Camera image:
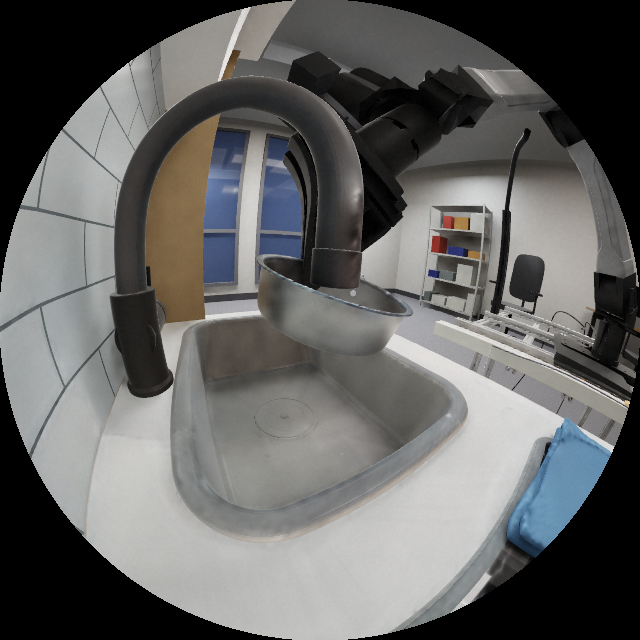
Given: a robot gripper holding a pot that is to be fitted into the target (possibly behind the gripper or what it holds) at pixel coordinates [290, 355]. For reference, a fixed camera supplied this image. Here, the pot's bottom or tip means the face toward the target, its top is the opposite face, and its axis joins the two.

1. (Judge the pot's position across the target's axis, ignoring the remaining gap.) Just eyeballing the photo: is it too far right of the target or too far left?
It's too far right.
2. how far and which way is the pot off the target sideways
21.4 mm right
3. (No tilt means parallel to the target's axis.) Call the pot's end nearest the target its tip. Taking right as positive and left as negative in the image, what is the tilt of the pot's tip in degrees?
-14°
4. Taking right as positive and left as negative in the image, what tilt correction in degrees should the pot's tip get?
14°
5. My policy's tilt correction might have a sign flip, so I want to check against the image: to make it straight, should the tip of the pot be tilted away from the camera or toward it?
The tip should be tilted toward the camera.
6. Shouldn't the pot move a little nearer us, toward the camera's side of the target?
No
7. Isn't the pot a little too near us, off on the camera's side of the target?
Yes
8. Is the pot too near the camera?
Yes
